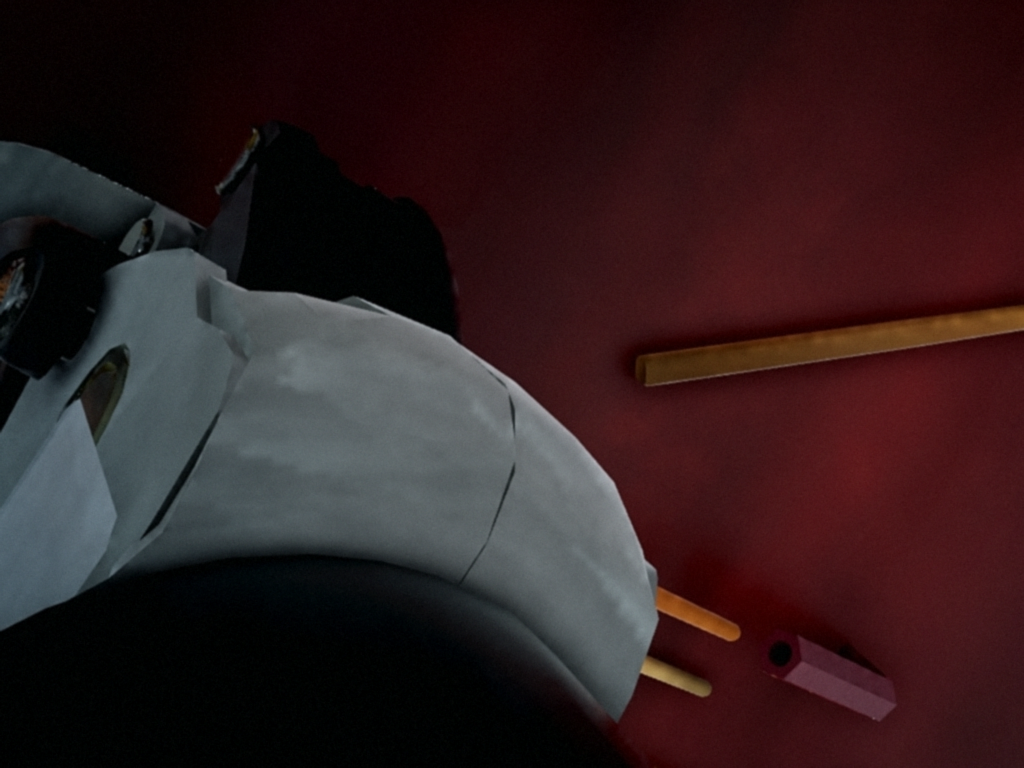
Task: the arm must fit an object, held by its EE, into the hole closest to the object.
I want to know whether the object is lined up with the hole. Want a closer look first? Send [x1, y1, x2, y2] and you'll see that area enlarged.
[640, 530, 820, 710]
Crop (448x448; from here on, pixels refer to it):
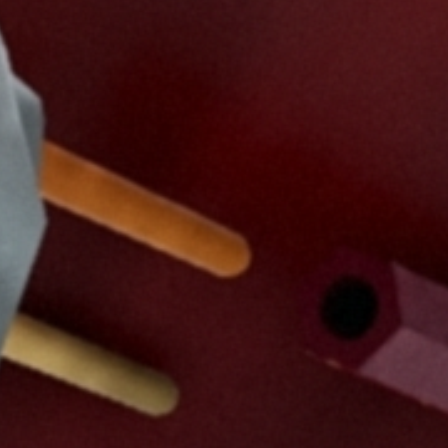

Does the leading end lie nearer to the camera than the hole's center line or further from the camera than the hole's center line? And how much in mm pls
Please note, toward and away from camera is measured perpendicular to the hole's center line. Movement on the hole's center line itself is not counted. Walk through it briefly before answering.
Leading end at (237, 258), hole at (348, 307)
Gap along the axis ≈ 10.3 mm
Pushed straight in, it lands at (295, 284)
Its miss has a component of 58.0 px further from the camera
Scale that way ≈ 8.79 px/mm
Offset = 58.0 / 8.79 = 6.6 mm
Answer: Further, 6.6 mm

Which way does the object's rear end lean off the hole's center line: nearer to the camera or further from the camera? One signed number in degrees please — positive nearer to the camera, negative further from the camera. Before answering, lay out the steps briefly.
If it were straight, the object would be seen about 36° from end-on
It's seen about 41° from end-on
Its rear end leans 41 - 36 = 5° further from the camera, so its leading end points nearer to the camera
Answer: -5
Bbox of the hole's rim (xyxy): [320, 274, 377, 340]
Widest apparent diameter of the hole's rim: 67 px
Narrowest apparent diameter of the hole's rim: 57 px
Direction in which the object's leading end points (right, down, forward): [0.73, 0.41, 0.55]
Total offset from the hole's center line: 6.6 mm
